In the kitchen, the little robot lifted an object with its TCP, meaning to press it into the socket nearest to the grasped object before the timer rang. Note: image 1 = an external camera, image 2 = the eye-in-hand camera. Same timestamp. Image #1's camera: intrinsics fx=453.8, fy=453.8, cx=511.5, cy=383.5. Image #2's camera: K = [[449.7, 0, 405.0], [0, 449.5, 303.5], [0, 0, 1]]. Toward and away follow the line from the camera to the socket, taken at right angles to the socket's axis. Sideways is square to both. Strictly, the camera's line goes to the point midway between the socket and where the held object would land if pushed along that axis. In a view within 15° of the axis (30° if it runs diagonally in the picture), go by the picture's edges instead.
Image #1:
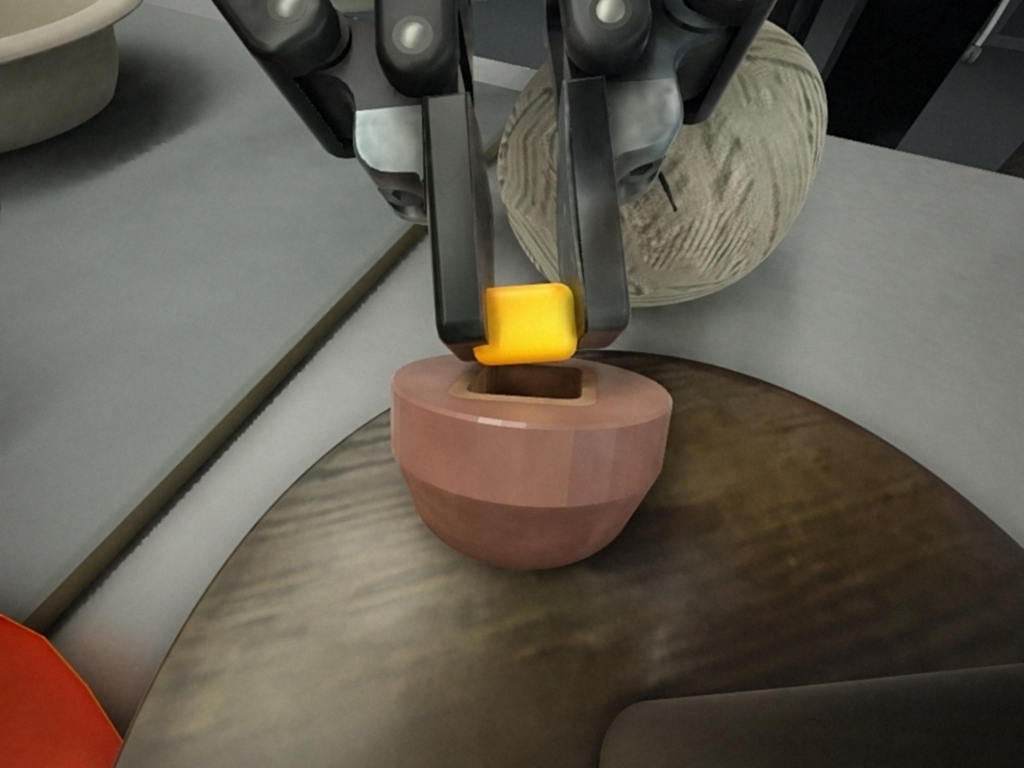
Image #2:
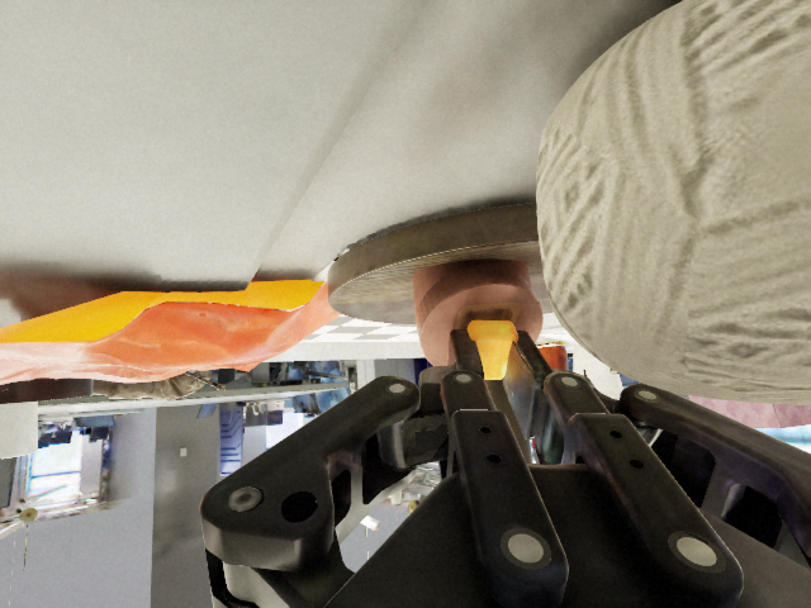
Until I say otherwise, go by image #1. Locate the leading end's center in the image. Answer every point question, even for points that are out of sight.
[532, 358]
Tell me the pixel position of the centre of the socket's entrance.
[530, 378]
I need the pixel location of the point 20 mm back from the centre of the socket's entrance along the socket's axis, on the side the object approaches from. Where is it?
[539, 260]
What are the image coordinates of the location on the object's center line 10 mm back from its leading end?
[528, 299]
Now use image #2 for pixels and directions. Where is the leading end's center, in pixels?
[485, 340]
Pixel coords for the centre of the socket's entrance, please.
[482, 334]
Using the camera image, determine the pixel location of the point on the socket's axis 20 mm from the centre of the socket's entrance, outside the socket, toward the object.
[497, 373]
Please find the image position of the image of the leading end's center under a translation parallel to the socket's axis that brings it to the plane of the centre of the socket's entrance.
[482, 333]
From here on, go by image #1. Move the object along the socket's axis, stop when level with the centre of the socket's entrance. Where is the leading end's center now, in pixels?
[531, 378]
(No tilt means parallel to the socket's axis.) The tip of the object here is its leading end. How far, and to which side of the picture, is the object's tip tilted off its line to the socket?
9.0° to the right
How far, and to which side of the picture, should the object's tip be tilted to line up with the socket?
9.0° to the left
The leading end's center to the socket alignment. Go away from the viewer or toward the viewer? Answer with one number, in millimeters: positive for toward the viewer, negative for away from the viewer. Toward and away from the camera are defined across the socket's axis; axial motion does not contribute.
0.1
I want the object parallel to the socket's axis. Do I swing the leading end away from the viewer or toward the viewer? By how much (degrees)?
away, 4.7°
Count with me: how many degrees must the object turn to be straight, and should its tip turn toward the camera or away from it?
4.7 degrees, away from the camera.
